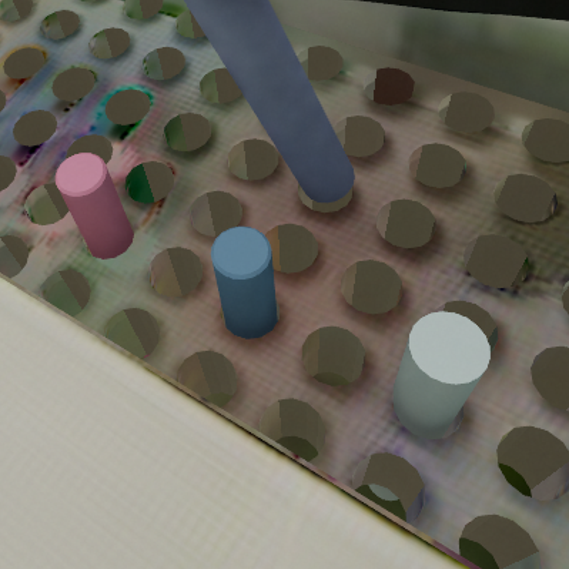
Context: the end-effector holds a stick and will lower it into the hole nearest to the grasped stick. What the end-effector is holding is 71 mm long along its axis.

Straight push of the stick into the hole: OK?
Not yet. Tilt the stick's top 15° to the right and 7° away from the viewer, pivoting on its bottom. Then guide it straight in.

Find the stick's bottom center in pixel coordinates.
(327,179)

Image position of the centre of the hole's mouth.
(325,189)

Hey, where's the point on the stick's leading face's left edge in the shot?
(301,181)

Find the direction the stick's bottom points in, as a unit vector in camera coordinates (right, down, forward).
[0.46, 0.45, 0.77]

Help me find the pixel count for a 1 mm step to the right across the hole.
6.3

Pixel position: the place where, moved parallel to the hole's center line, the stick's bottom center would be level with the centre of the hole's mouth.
(327,187)
